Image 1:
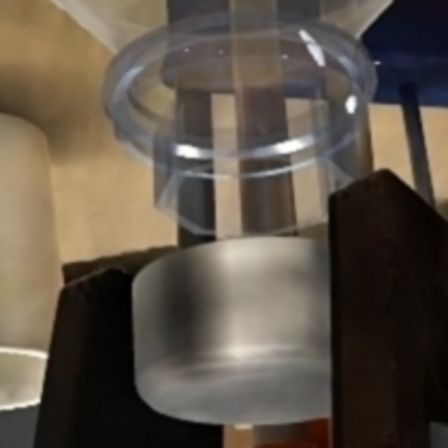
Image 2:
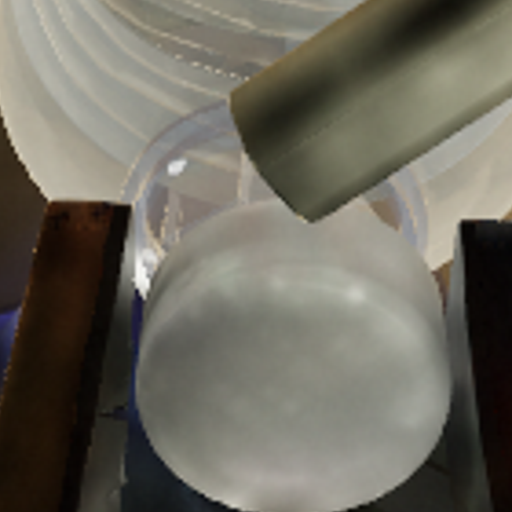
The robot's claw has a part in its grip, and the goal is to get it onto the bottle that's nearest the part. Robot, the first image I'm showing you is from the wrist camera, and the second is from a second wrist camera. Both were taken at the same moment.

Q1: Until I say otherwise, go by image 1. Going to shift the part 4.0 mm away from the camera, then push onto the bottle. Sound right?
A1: No. That move goes the wrong way. Shift the part 4.0 mm towards the camera. Then guide it straight on.
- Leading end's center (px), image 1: (259, 285)
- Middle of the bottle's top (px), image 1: (258, 198)
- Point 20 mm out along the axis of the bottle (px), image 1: (273, 388)
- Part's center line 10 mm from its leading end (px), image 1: (265, 381)
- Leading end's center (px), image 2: (293, 324)
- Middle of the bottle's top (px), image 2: (264, 292)
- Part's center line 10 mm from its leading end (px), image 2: (291, 400)
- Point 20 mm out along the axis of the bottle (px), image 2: (253, 441)
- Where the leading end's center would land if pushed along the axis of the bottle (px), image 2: (296, 268)
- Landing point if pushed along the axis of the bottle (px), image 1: (254, 214)
